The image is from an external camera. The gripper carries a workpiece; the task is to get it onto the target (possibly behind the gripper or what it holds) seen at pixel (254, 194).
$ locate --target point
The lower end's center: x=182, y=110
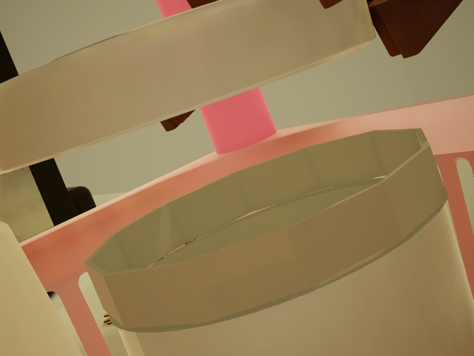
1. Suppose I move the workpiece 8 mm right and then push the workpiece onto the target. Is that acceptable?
No. Swing the workpiece's top 2.6° toward the camera, pivoting on its lower end. Then make that move, and push it straight on.
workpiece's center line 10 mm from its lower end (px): x=167, y=66
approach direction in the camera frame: [0.35, 0.92, 0.16]
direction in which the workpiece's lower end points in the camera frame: [0.33, 0.94, 0.12]
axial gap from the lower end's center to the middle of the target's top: 24 mm
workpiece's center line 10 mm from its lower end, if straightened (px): x=165, y=67
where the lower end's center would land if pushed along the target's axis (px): x=220, y=208
